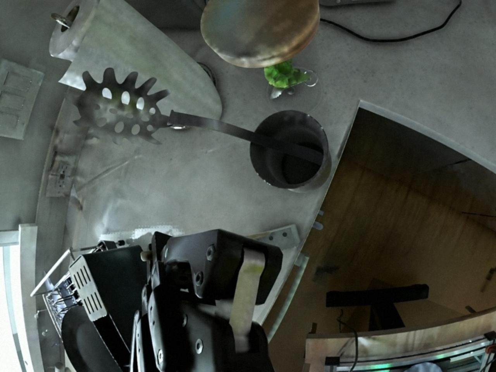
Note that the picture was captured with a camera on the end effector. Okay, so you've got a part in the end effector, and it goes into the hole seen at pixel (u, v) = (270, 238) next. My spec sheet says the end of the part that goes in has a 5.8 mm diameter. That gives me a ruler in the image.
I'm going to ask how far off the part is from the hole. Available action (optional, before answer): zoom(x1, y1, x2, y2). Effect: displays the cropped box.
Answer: zoom(220, 180, 320, 280)
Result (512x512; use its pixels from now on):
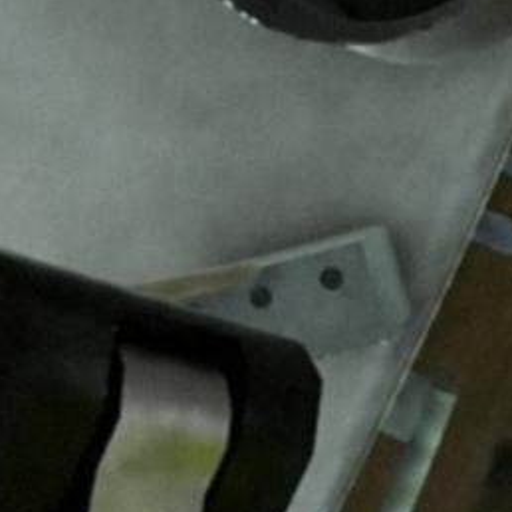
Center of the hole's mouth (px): [260, 297]
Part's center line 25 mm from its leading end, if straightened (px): [228, 283]
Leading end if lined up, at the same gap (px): [260, 297]
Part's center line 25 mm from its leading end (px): [221, 276]
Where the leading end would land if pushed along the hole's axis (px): [252, 269]
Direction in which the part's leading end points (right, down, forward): [0.41, 0.10, 0.91]
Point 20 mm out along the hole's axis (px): [242, 309]
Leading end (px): [251, 270]
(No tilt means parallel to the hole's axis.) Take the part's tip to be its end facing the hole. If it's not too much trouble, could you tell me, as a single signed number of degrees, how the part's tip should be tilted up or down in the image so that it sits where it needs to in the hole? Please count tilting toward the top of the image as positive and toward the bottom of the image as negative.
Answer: +4°
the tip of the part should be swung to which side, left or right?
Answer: left
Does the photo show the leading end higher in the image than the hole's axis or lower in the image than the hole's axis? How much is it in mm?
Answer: 7.9 mm higher
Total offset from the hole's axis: 8.3 mm
